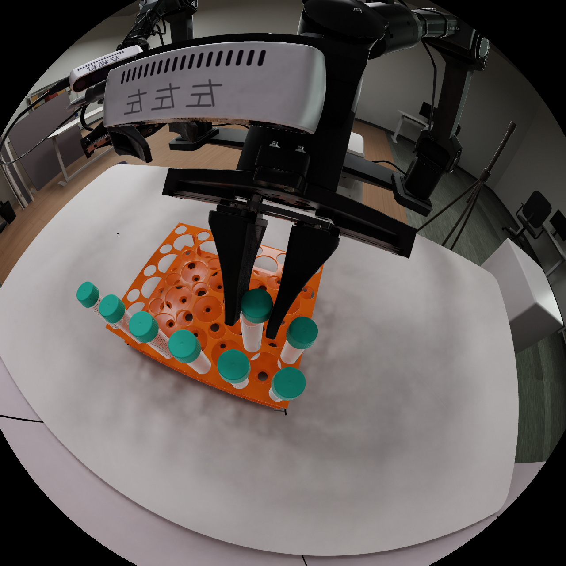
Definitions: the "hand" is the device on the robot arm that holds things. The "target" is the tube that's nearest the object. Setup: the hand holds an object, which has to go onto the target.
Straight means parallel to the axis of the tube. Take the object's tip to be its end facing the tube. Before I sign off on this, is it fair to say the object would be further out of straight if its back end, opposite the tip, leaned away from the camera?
No
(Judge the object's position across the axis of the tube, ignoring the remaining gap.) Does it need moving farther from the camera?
No.
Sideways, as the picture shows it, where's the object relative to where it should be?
Too far right
